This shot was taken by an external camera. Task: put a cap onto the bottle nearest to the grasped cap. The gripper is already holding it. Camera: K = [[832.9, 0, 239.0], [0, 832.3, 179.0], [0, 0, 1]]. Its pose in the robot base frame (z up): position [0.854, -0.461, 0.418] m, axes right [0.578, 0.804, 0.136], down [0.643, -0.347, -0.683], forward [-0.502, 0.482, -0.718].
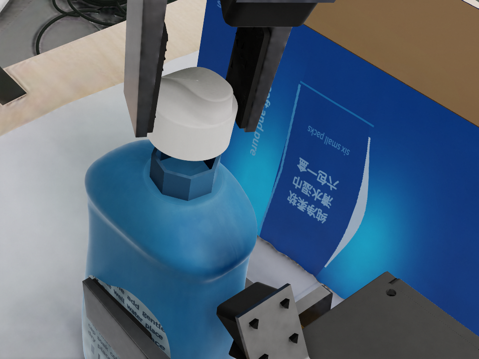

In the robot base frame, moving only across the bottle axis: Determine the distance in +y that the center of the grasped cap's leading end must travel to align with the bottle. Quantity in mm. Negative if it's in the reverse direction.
-1.5

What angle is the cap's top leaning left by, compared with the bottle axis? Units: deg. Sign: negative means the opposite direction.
-2

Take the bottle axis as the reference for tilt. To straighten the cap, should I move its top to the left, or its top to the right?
Top to the left

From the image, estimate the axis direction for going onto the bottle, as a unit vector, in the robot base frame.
[0.00, 0.00, -1.00]

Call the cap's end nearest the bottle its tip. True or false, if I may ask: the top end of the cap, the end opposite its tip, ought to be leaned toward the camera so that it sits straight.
True

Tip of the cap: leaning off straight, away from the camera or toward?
Toward

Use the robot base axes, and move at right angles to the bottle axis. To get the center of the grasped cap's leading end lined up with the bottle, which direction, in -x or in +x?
+x

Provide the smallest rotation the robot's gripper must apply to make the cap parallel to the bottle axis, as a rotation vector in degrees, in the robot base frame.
[4, 3, 0]

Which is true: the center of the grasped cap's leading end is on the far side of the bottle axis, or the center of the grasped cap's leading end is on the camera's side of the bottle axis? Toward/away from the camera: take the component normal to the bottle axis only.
far side

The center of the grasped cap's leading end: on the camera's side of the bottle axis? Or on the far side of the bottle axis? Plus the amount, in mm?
2.8 mm to the far side
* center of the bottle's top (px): [186, 153]
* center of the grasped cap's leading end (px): [188, 133]
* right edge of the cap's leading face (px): [229, 139]
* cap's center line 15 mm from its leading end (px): [193, 101]
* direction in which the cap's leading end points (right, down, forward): [-0.17, 0.74, 0.66]
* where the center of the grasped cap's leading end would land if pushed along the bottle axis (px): [186, 148]
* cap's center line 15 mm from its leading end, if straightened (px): [192, 103]
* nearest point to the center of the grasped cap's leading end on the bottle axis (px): [188, 138]
